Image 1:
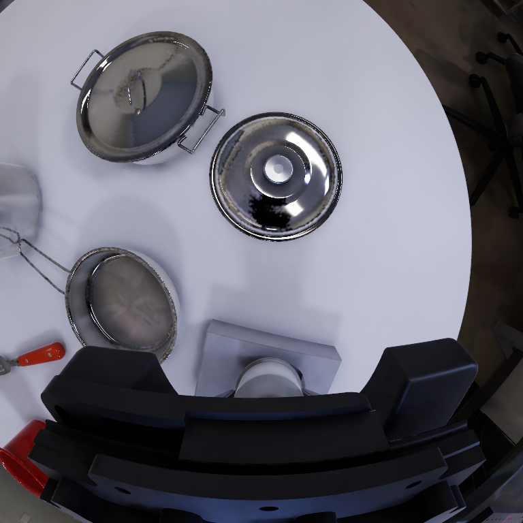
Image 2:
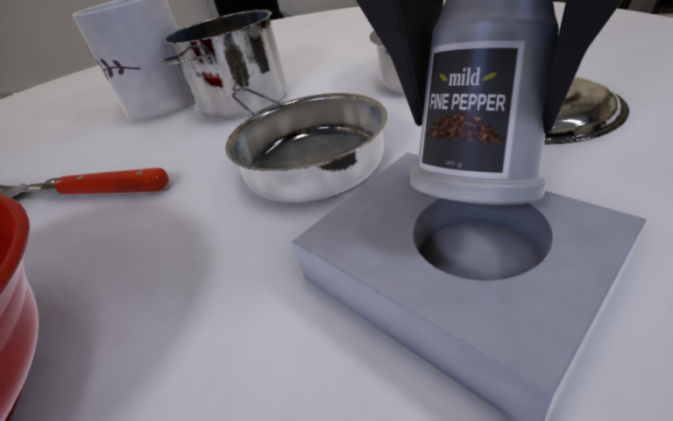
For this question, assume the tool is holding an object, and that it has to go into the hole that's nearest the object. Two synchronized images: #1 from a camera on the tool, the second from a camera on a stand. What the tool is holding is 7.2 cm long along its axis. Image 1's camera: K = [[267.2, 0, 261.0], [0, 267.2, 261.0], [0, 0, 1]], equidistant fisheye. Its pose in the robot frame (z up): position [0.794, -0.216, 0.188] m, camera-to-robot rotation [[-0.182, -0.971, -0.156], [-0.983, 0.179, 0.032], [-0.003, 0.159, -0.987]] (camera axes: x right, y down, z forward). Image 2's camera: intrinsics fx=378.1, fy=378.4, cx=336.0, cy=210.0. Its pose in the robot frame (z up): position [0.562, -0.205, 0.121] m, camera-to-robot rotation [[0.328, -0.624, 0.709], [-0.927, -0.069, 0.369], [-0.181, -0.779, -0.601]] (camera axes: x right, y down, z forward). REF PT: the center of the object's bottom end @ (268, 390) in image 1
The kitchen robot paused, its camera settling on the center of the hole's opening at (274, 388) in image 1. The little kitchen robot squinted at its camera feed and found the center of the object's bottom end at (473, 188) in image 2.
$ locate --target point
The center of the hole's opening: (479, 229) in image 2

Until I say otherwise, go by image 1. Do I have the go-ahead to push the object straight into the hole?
Not yet. Swing the object's tail end 24° away from the viewer, pivoting on its leading end. Shift the object 4 mm to the right and 8 mm away from the viewer. Then push it straight in.
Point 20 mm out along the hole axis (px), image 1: (275, 405)
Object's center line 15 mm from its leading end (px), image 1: (268, 395)
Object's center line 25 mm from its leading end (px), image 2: (483, 117)
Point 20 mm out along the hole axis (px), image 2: (481, 184)
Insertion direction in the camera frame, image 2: [0.18, 0.78, 0.60]
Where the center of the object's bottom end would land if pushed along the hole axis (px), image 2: (472, 214)
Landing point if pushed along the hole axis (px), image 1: (268, 380)
